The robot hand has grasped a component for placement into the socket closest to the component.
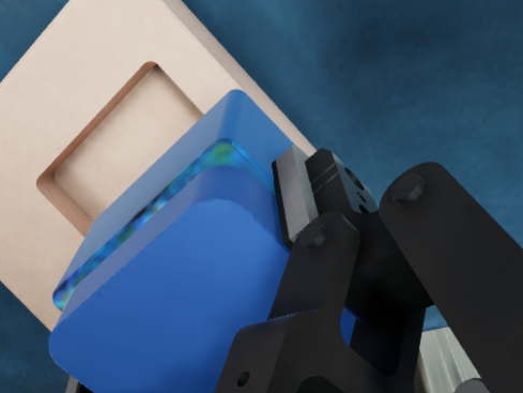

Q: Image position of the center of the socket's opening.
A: (152, 190)
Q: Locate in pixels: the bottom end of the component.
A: (234, 231)
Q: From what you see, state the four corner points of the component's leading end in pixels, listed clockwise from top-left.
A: (89, 225), (236, 83), (384, 237), (232, 348)
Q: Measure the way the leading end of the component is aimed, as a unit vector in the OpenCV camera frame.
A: [0.08, -0.48, 0.88]
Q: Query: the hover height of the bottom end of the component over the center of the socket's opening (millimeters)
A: 28.5
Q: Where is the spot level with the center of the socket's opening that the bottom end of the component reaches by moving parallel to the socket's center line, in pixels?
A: (247, 208)
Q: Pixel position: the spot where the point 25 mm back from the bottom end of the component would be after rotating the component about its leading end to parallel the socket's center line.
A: (219, 256)
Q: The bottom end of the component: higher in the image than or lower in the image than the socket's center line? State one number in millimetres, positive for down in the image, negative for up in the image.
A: 5.0
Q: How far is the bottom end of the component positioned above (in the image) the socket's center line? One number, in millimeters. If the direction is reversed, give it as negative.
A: -5.0
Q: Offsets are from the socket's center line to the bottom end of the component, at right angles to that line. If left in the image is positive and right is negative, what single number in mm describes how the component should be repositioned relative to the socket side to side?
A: +34.3 mm
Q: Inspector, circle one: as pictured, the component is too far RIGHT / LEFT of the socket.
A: Right
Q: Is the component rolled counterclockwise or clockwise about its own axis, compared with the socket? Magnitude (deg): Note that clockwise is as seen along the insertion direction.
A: 1° clockwise
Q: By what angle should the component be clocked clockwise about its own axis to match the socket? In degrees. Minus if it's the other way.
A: -1
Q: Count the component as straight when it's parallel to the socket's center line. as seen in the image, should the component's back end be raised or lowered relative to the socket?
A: it should be raised.
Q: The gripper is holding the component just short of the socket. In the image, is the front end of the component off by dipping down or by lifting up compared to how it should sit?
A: up
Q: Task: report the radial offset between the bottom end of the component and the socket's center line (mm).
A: 34.7
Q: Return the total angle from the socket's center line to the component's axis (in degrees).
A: 13
